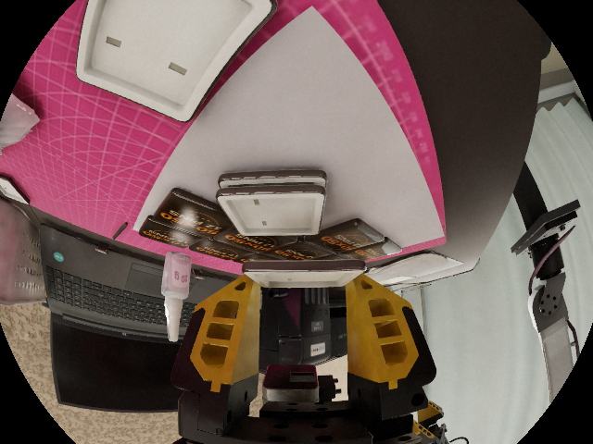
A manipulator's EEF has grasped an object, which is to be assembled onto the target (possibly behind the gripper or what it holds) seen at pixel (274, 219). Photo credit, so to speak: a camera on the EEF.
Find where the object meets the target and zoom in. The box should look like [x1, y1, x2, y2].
[170, 140, 430, 400]
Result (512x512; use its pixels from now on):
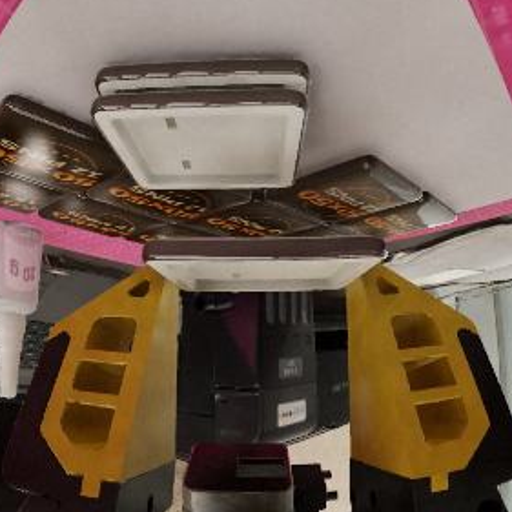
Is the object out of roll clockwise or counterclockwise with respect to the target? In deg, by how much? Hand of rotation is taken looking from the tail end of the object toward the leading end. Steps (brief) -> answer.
Across its leading end, its midline runs from [171, 255] to [355, 252]
Matched to the target, that would run from [171, 255] to [355, 252]
So it's rolled about 0°
So: 0°
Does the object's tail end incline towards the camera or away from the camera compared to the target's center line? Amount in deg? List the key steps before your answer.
If it were straight, the object would be seen about 78° from end-on
It's seen about 78° from end-on
Its tail end leans 78 - 78 = 0°
So: 0°
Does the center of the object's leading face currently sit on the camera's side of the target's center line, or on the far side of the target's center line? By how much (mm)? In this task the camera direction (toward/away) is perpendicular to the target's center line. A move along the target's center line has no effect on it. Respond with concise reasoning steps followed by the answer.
Leading end at [263, 255], target at [206, 156]
Gap along the axis ≈ 26.0 mm
Pushed straight on, it lands at [261, 161]
Its miss has a component of 4.3 px away from the camera
Scale that way ≈ 1.57 px/mm
Offset = 4.3 / 1.57 = 2.7 mm
So: far side, 2.7 mm
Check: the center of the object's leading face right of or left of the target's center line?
right
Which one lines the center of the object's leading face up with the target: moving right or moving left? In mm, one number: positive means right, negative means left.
-14.8
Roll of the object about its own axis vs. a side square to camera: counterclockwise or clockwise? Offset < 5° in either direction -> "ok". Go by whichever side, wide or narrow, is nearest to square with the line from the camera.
ok
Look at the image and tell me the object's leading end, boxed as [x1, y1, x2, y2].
[148, 227, 379, 270]
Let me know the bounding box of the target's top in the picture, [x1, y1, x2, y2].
[83, 103, 312, 190]
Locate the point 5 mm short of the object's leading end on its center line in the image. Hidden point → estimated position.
[263, 274]
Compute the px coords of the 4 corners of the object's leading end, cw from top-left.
[148, 231], [379, 227], [338, 268], [186, 270]
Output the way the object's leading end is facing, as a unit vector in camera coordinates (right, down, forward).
[0.00, -0.91, 0.41]
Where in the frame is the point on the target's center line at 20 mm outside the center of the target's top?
[204, 229]
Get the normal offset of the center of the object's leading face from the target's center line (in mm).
15.1 mm
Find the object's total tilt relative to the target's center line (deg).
0°
